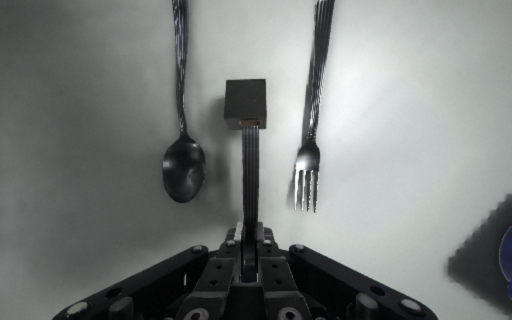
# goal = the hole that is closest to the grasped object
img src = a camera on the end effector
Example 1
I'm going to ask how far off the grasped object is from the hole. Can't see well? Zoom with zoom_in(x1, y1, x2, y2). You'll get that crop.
zoom_in(180, 100, 280, 200)
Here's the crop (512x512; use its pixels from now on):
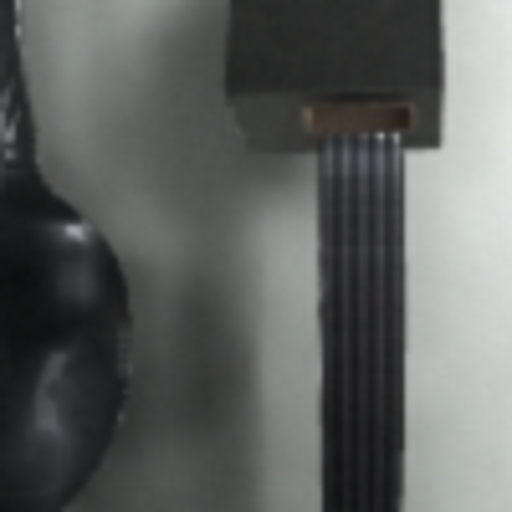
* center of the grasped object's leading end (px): (360, 131)
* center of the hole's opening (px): (359, 119)
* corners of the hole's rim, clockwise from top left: (305, 107), (409, 104), (410, 130), (311, 132)
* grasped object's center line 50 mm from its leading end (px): (361, 457)
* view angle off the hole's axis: 59 degrees
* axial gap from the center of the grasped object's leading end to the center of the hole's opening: 2.0 mm
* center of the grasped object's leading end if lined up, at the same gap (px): (359, 131)
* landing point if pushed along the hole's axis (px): (361, 118)
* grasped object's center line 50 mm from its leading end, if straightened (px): (357, 493)
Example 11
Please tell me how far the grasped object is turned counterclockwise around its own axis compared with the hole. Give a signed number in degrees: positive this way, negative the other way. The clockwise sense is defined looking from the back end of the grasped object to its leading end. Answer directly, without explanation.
-8
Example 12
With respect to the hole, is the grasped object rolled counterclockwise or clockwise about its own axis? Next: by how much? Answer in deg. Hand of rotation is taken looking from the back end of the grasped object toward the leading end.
clockwise, 8 degrees
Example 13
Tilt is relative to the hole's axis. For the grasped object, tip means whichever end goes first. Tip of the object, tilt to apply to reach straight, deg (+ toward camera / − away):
-35°
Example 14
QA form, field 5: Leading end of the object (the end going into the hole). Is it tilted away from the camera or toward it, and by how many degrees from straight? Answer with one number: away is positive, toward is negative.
-35°
